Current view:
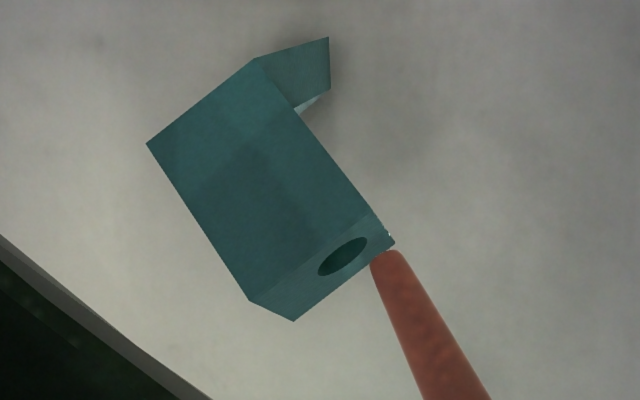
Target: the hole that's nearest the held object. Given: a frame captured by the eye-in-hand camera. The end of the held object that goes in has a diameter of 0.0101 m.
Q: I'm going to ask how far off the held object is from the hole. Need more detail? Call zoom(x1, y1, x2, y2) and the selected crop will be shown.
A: zoom(290, 100, 590, 400)
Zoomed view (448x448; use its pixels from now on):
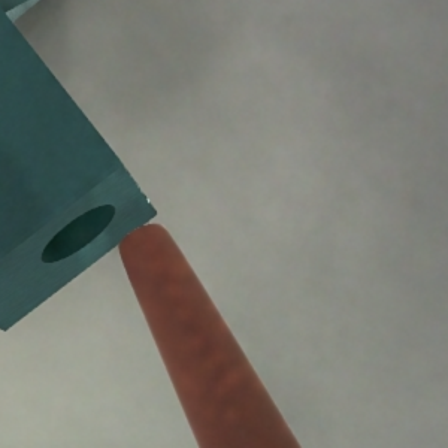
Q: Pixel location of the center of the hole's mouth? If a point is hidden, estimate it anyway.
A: x=78, y=234
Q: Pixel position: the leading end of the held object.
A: x=138, y=231
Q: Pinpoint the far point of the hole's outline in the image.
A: x=87, y=244
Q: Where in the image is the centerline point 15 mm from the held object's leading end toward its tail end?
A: x=193, y=340
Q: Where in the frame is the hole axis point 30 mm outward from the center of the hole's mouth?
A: x=224, y=430
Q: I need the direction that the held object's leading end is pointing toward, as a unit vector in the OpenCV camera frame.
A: [-0.37, -0.78, 0.51]
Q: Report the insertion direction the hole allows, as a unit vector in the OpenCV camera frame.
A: [-0.56, -0.74, 0.38]
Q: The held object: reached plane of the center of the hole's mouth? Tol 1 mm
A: no
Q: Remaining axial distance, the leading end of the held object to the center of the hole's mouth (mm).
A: 7 mm
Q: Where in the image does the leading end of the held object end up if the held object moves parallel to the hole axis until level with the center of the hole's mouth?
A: x=105, y=188
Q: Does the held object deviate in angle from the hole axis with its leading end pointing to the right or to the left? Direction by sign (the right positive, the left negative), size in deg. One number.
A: 10
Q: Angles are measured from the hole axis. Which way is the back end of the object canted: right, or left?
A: It's canted left.
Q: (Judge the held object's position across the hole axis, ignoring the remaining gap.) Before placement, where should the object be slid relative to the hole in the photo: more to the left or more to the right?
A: It should be slid more to the left.
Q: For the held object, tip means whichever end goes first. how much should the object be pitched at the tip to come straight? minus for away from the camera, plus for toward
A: +9°
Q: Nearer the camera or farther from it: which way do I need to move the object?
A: Farther from it.
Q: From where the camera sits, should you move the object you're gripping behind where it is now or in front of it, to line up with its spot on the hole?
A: Behind
